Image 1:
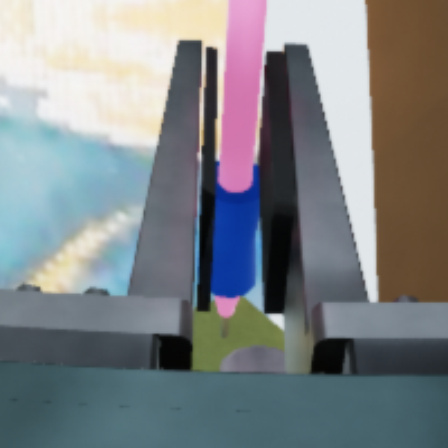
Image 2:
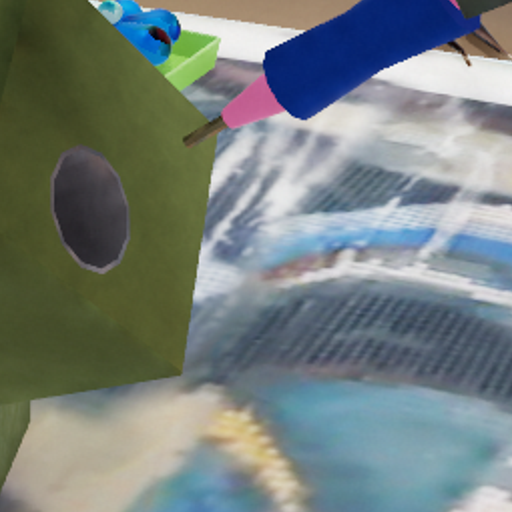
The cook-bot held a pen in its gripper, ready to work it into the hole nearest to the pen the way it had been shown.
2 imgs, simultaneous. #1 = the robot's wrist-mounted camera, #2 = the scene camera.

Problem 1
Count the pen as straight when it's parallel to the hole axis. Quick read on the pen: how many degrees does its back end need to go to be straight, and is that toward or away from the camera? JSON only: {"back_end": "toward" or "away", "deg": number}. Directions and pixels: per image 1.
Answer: {"back_end": "away", "deg": 13}
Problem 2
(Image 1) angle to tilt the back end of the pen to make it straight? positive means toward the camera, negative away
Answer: -13°
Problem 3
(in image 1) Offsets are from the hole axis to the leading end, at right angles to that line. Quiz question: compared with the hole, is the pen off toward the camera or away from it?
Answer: Toward it
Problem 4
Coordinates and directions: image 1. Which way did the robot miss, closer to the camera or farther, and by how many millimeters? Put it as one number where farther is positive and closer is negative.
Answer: -4 mm
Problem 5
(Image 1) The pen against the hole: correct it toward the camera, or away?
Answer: away
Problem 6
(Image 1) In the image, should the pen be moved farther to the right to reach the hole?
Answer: Yes
